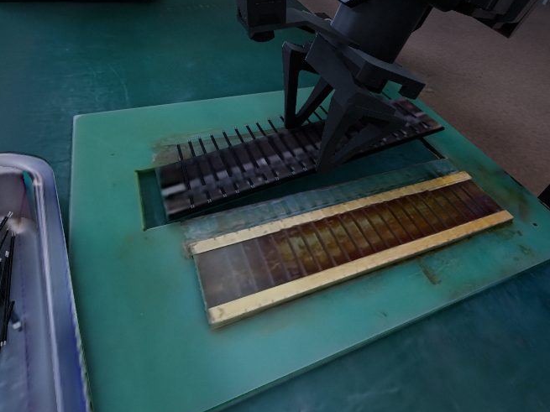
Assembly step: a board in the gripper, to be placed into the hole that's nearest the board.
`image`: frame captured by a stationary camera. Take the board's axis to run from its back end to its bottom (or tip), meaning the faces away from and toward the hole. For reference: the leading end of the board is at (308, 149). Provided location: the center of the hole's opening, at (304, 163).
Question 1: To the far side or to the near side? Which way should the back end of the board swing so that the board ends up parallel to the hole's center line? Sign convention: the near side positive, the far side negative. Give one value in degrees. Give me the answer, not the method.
-1
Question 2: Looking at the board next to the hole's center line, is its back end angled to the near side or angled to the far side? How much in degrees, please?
near side, 1 deg
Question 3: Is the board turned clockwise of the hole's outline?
No.
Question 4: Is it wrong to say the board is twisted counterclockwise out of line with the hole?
No
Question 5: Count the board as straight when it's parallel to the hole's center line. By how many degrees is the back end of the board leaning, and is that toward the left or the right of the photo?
7°, toward the left.
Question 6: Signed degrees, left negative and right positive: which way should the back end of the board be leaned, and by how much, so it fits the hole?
+7°
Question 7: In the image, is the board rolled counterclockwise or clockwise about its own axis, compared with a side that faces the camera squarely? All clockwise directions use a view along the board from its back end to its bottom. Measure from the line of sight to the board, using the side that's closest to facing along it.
counterclockwise
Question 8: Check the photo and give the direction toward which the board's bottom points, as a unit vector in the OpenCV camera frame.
[0.01, 0.71, 0.71]
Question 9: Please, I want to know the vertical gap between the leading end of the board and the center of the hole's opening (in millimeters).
18.7 mm
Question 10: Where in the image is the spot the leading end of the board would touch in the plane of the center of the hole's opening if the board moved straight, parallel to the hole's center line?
(305, 163)
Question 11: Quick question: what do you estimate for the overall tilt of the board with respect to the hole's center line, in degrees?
7 deg
